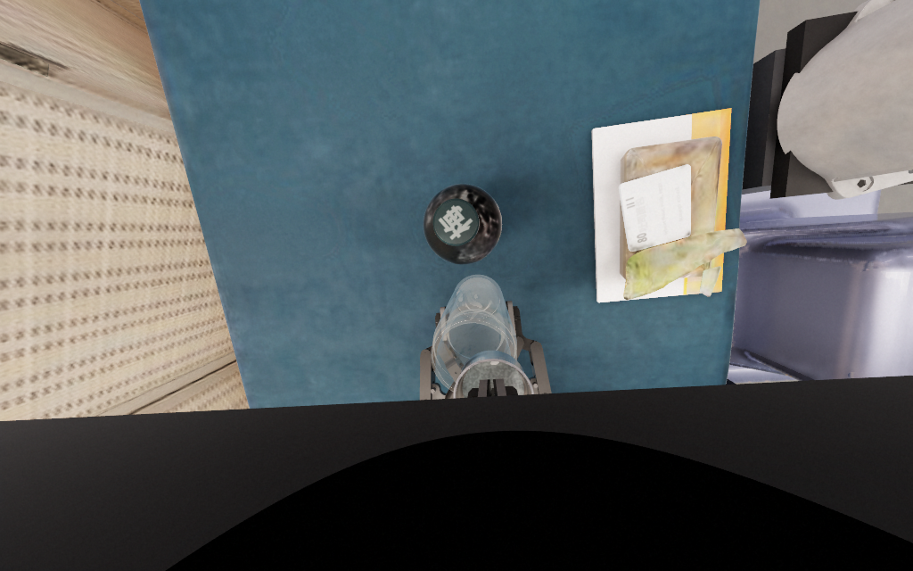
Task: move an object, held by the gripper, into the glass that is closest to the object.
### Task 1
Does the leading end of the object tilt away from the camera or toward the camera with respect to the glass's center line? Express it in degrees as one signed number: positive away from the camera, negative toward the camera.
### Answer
6
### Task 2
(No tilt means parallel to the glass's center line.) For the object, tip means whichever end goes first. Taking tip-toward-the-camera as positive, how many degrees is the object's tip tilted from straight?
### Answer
-6 degrees
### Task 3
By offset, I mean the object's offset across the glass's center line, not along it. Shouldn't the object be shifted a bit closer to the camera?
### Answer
Yes
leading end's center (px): (492, 382)
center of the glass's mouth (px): (473, 359)
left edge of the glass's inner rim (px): (435, 358)
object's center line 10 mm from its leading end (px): (492, 389)
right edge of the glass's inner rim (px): (512, 360)
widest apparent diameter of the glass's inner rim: 76 px
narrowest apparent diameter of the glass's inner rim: 69 px
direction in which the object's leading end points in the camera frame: [0.11, -0.09, 0.99]
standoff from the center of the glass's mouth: 3 mm
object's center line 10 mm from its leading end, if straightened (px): (492, 390)
